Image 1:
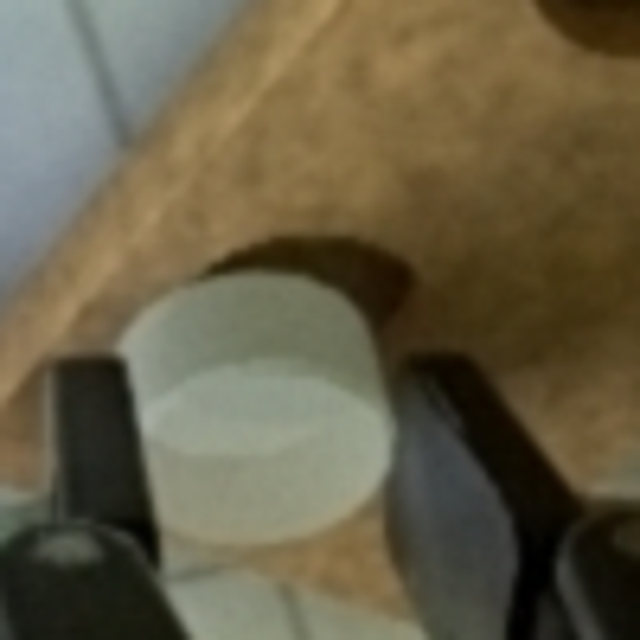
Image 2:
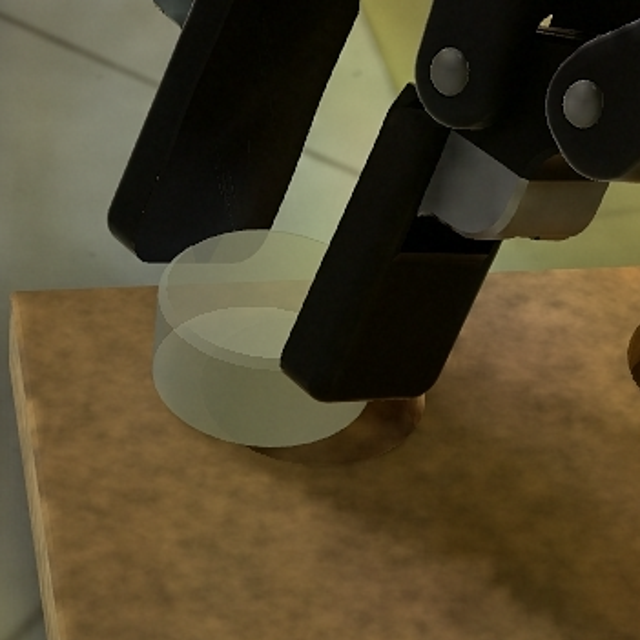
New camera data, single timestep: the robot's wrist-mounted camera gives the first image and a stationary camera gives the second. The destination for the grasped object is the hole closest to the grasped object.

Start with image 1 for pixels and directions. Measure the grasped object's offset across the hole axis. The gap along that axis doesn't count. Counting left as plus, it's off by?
5.9 mm
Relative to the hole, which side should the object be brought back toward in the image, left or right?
Right
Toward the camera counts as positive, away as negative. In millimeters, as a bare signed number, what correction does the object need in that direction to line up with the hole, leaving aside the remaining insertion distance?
2.6
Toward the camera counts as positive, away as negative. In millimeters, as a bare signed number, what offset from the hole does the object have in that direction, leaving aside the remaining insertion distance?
-2.6
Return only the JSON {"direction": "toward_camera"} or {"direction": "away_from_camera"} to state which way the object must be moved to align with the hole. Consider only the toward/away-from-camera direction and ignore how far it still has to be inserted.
{"direction": "toward_camera"}
